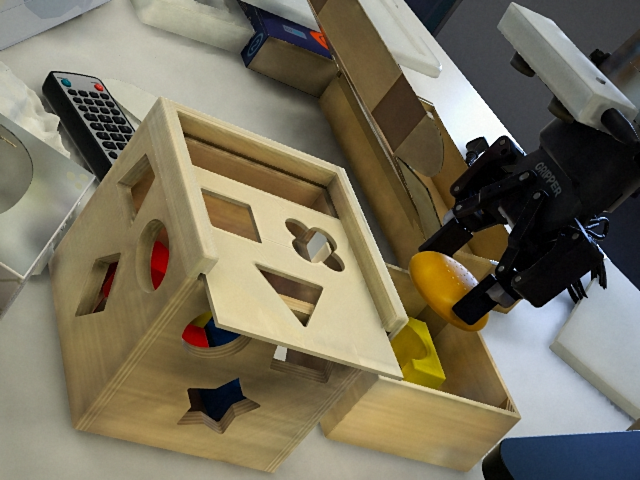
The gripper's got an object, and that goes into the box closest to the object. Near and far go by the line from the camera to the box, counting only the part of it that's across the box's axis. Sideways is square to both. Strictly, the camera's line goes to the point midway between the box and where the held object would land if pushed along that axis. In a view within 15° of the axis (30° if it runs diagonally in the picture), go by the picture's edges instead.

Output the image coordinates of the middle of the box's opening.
(423, 329)
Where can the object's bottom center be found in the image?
(444, 296)
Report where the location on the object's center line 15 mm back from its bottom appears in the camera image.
(458, 282)
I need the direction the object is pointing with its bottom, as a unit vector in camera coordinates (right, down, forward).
[-0.62, 0.67, 0.41]
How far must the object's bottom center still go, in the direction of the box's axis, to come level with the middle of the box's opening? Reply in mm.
18.6 mm
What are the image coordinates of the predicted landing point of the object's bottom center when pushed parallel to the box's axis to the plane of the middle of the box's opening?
(428, 313)
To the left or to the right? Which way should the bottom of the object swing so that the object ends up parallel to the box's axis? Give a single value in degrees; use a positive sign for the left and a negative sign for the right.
-3
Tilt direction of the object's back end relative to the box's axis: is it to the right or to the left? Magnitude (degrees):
3° right
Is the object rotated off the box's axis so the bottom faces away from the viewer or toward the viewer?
Toward
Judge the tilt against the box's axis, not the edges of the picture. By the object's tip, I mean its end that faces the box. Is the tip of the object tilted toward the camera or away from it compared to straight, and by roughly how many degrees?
Toward the camera, 3°
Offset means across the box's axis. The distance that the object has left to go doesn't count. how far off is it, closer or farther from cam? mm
farther, 24.4 mm
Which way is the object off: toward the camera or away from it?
Away from the camera, 24.4 mm.
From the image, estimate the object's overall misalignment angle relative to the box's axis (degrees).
5
